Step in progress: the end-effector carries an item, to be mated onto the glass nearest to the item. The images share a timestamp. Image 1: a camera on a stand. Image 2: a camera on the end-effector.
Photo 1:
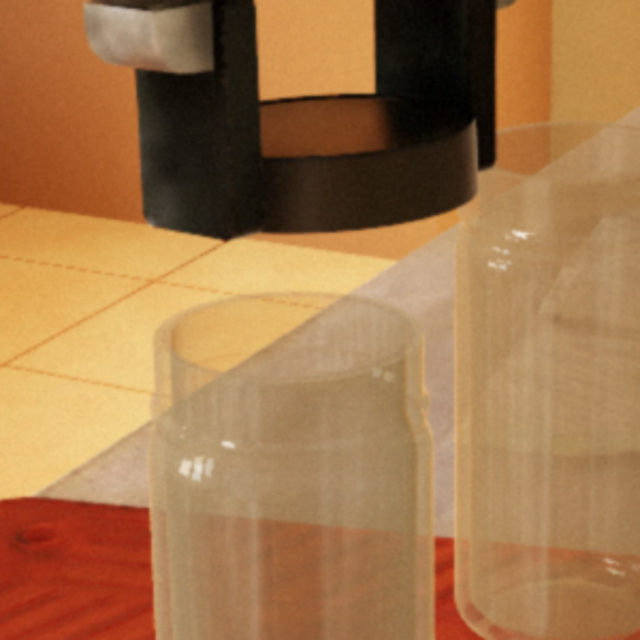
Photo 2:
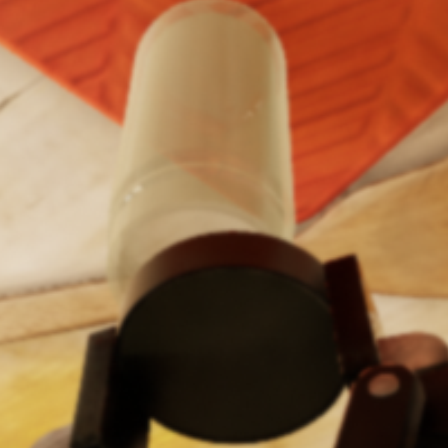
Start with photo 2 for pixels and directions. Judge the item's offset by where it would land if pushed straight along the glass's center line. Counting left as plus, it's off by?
-8.4 mm
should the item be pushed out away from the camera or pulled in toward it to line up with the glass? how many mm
pushed out away from the camera, 4.0 mm
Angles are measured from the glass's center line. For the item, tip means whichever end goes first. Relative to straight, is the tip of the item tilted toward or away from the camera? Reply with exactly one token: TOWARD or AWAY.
AWAY
